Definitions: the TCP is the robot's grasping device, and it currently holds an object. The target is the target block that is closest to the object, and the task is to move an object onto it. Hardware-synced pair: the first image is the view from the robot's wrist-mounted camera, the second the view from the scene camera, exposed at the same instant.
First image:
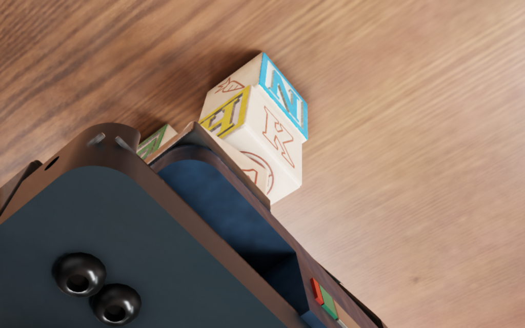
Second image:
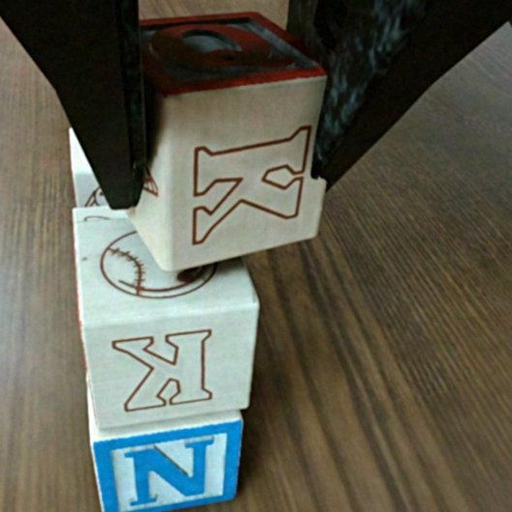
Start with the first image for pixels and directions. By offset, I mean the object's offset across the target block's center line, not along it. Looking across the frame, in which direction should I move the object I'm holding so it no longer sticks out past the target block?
To the right.

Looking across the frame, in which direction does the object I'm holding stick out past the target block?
To the left.

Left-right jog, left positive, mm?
-11 mm

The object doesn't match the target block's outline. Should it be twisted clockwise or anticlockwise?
clockwise

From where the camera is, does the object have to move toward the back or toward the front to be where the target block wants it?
back
